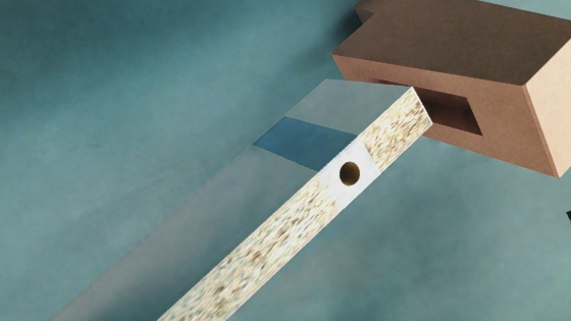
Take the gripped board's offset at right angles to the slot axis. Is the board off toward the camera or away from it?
toward
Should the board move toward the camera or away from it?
away
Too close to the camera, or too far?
Too close.
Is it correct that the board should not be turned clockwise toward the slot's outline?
No
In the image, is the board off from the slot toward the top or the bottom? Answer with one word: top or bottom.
top
